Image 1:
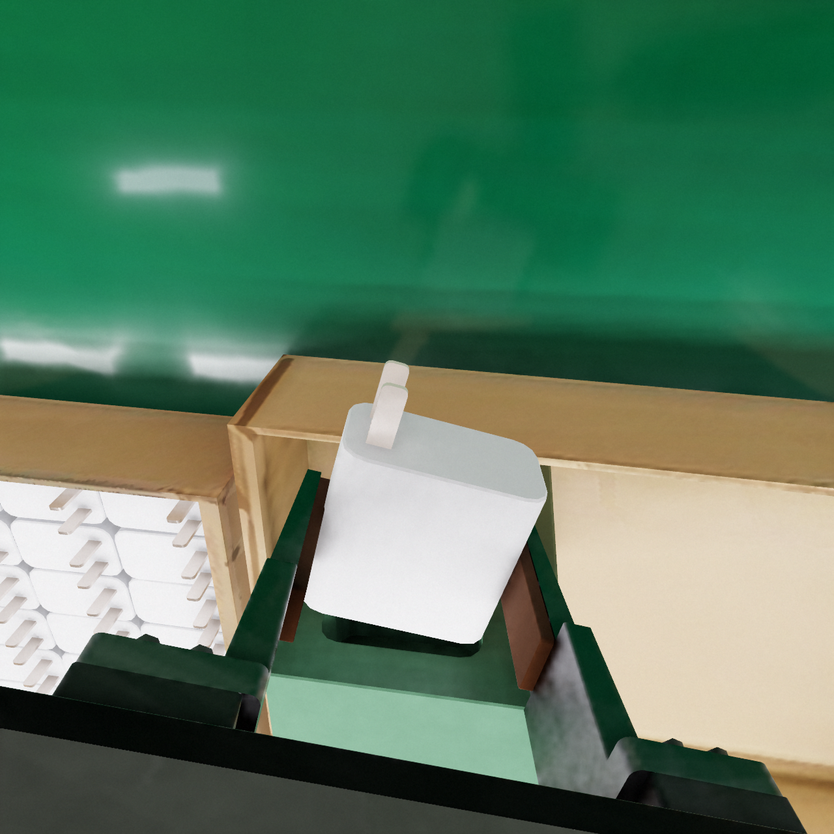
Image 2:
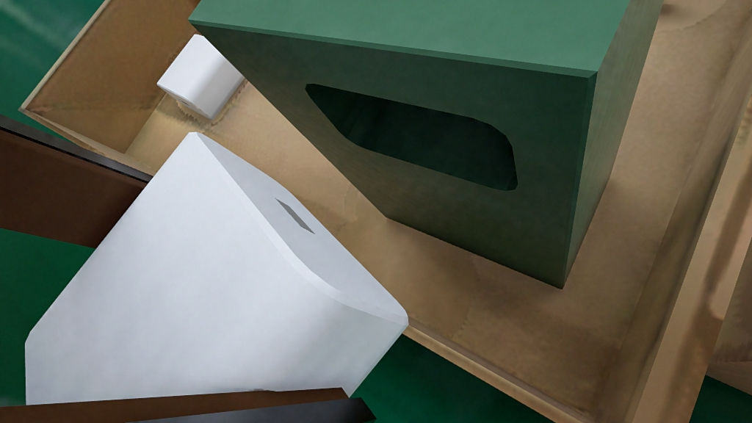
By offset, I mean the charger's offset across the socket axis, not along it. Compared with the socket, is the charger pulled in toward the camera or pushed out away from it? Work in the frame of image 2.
Pulled in
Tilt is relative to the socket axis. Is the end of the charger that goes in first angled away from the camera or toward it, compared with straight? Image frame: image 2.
toward
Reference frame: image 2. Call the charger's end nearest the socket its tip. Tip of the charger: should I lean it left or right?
Left.
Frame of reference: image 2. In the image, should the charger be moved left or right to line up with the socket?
Right
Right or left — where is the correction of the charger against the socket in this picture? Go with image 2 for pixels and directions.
Right
